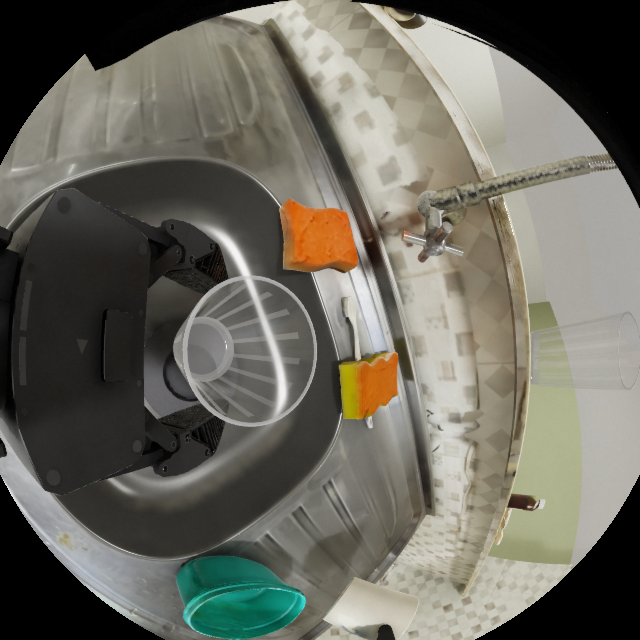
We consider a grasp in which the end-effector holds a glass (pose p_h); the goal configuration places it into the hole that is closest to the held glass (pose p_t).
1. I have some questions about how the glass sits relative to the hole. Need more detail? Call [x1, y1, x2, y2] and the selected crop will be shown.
[110, 270, 290, 450]
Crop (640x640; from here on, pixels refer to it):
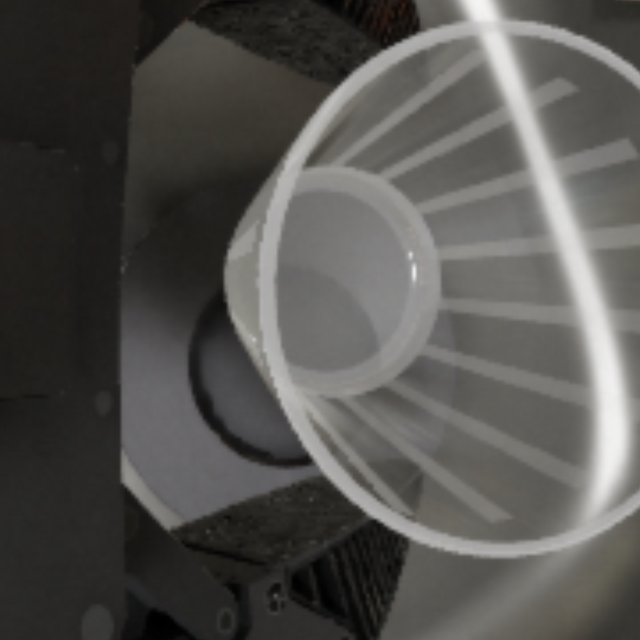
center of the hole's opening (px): (286, 367)
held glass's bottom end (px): (326, 281)
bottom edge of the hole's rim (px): (290, 468)
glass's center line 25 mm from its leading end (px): (350, 282)
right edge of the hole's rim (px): (381, 366)
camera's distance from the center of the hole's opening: 29.3 cm
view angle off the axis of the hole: 13 deg

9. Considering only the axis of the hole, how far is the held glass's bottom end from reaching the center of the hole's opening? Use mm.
Unclear when looking along the axis: roughly 5 to 36 mm. A look from the side would help.
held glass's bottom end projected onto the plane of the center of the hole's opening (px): (304, 279)
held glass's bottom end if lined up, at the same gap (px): (307, 377)
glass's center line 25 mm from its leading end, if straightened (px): (348, 282)

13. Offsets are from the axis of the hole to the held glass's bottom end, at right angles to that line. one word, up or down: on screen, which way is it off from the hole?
up

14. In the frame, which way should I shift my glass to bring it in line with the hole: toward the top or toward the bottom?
bottom

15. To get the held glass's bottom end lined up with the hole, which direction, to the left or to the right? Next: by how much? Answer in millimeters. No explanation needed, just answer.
6 mm left

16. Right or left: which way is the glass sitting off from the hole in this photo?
right

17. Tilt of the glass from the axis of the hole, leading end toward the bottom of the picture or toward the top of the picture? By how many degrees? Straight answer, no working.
0 deg
